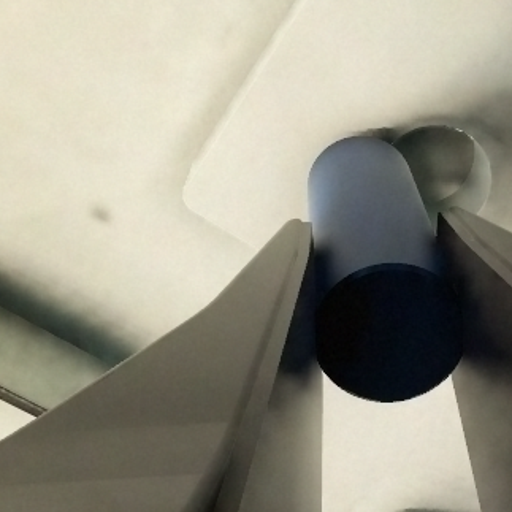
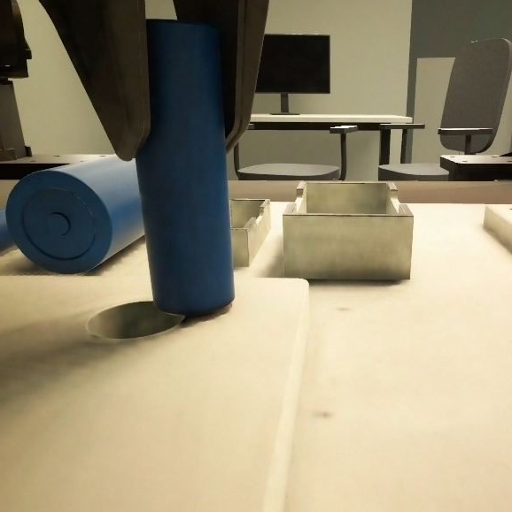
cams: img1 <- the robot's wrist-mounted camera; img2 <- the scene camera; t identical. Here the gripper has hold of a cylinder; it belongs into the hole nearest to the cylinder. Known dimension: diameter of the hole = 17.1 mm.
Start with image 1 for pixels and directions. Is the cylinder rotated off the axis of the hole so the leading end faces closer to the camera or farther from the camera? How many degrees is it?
1° farther
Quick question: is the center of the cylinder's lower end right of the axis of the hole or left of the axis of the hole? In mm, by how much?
10.7 mm left
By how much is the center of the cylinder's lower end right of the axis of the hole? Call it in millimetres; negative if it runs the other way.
-10.7
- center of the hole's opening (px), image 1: [433, 181]
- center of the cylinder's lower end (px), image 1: [359, 185]
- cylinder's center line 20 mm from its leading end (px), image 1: [369, 233]
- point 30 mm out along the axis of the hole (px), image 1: [465, 262]
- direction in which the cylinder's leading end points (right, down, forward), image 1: [-0.04, -0.36, 0.93]
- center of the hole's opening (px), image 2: [137, 317]
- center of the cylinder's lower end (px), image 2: [195, 300]
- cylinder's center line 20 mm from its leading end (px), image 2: [185, 200]
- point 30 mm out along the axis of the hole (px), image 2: [115, 153]
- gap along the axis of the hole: 1.0 mm
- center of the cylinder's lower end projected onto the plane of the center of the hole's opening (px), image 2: [195, 305]
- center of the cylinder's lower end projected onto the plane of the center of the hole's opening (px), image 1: [359, 183]
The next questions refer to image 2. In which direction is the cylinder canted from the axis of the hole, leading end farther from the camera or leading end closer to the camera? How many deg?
1° farther
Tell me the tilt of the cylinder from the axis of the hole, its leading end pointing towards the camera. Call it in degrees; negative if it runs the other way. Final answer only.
-1
